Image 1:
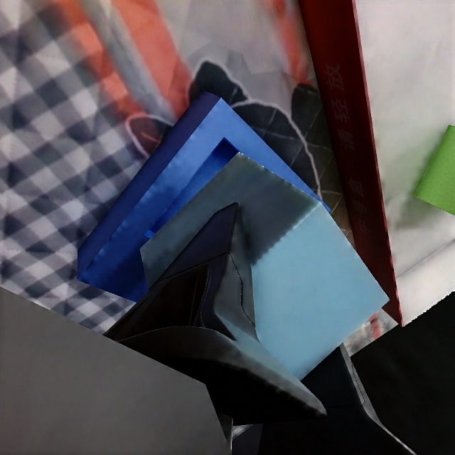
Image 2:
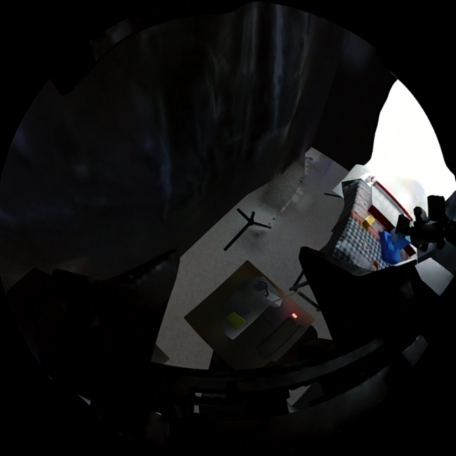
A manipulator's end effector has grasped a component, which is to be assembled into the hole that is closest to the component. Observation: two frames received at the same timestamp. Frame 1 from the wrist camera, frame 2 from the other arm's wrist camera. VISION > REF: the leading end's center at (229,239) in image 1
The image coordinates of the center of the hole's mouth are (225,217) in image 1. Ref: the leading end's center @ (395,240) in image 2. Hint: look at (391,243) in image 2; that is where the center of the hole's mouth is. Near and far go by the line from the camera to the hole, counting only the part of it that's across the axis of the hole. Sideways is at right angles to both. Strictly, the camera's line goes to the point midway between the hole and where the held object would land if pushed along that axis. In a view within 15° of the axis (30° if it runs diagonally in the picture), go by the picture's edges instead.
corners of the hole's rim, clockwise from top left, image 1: (224,136), (295,202), (226,279), (143,235)
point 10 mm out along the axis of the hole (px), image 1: (232,226)
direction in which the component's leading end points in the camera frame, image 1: [-0.34, -0.43, 0.84]
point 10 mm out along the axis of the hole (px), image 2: (393,242)
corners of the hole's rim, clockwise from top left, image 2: (386,233), (394,238), (396,253), (388,248)
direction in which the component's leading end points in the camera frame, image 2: [0.02, 0.53, 0.85]
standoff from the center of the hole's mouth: 24.9 mm
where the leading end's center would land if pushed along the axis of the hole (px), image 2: (391,243)
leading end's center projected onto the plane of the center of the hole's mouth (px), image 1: (212,215)
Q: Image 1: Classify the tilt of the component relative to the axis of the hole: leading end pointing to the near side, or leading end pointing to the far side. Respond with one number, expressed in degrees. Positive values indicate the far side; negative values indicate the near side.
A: 4
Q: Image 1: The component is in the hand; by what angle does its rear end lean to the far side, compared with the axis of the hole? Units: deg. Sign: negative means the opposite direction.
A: -4
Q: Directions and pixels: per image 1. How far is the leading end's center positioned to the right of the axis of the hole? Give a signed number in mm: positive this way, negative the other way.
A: -5.1
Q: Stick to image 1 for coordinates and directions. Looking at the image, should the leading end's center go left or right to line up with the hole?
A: right
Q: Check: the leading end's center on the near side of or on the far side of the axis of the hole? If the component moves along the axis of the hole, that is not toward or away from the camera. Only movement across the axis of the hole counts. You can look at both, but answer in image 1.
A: near side
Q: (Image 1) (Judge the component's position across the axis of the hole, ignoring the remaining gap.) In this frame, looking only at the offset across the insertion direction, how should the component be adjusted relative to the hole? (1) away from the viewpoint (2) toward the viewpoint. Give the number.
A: 1
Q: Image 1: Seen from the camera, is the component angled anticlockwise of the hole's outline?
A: No
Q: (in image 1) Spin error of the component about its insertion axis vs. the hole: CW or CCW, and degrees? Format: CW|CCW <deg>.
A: CW 7
